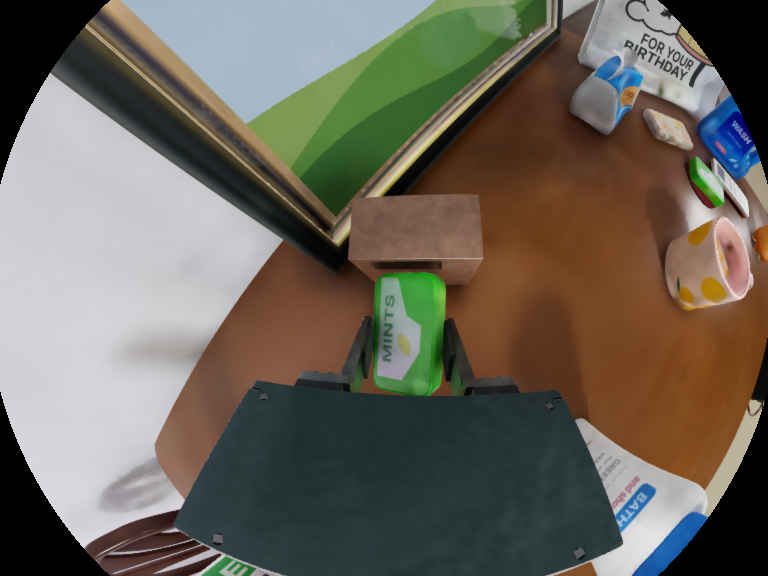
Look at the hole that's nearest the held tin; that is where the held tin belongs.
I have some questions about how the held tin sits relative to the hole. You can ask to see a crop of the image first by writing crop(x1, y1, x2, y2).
crop(300, 240, 520, 460)
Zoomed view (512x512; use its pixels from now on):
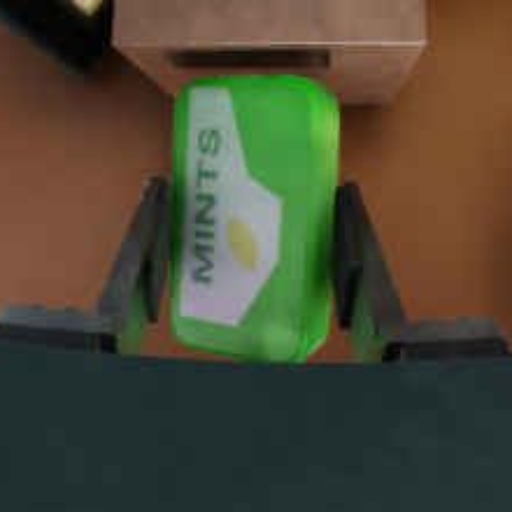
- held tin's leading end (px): [256, 78]
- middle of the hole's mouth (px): [248, 59]
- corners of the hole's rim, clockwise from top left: [160, 50], [330, 49], [329, 68], [177, 68]
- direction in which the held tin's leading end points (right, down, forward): [0.03, -1.00, 0.04]
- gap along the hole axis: 6 mm
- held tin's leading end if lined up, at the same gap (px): [248, 79]
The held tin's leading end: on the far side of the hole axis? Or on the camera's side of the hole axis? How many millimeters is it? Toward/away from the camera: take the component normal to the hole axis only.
Hard to tell from this view: probably between 8 mm to the camera's side and 5 mm to the far side. I'd look again from closer, or from another side.
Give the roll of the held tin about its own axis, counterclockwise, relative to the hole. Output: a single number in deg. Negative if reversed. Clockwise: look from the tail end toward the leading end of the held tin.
19
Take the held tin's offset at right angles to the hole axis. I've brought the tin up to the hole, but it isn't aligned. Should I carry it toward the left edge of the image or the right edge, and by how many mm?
The left edge, 3 mm
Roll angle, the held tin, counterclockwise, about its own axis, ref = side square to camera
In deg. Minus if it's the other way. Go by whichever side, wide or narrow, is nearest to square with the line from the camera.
24
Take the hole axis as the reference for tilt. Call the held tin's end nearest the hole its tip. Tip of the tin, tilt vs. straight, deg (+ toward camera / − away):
7°
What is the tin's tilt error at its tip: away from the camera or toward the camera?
The tip is off by 7° toward the camera.
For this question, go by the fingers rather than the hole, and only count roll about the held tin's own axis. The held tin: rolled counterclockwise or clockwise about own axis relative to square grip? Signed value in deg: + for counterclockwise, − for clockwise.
25
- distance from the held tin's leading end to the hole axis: 3 mm
